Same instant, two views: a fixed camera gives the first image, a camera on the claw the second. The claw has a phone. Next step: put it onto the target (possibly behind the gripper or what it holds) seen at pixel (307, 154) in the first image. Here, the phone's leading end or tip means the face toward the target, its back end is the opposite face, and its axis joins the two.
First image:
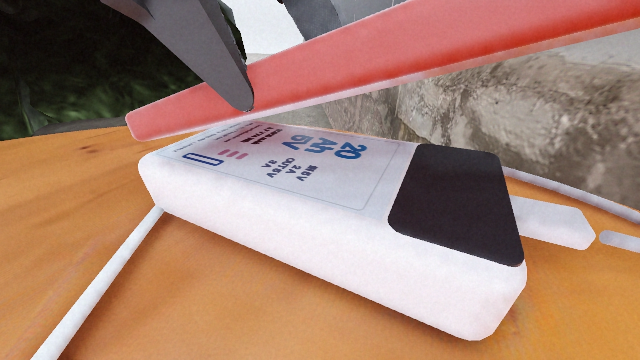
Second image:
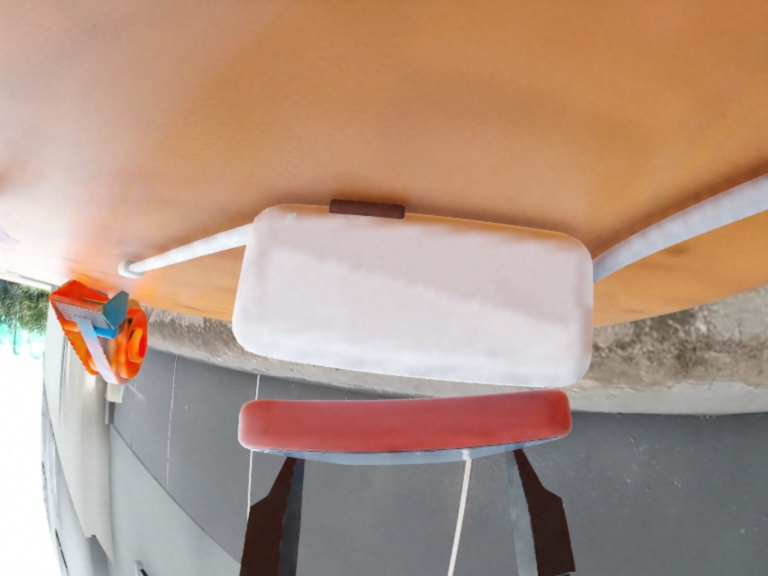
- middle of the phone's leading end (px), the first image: [362, 91]
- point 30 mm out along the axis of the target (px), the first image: [302, 79]
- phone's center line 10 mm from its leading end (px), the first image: [357, 60]
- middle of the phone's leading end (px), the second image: [404, 434]
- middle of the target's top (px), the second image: [403, 372]
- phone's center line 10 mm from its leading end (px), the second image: [404, 458]
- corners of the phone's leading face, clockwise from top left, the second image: [227, 395], [580, 381], [464, 443], [343, 447]
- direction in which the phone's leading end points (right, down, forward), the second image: [-0.02, -0.88, 0.47]
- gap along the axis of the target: 26.5 mm
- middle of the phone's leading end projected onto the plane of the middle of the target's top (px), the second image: [411, 373]
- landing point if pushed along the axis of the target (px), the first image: [359, 160]

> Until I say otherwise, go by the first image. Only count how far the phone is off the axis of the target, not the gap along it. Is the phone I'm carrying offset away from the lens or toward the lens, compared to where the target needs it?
It's offset toward the lens.

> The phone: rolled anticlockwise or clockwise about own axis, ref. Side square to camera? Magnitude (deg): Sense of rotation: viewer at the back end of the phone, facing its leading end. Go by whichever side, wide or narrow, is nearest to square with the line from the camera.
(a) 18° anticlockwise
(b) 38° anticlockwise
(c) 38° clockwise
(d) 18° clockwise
d

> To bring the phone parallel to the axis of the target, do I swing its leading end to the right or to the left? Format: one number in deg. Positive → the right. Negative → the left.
-11

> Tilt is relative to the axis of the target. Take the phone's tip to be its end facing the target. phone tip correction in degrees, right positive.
-11

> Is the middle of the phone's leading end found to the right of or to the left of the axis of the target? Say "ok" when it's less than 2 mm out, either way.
right

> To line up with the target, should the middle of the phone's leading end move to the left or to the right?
left

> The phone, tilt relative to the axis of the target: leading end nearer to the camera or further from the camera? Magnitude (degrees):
14° nearer

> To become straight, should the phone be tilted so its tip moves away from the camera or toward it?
It should be tilted so its tip moves away from the camera.

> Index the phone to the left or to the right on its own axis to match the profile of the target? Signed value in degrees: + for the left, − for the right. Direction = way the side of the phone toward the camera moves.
+1

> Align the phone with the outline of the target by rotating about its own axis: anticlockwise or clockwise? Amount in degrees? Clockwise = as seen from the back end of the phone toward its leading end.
1° clockwise

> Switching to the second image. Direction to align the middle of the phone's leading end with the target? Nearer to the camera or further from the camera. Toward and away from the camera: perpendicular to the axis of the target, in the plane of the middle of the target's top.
nearer
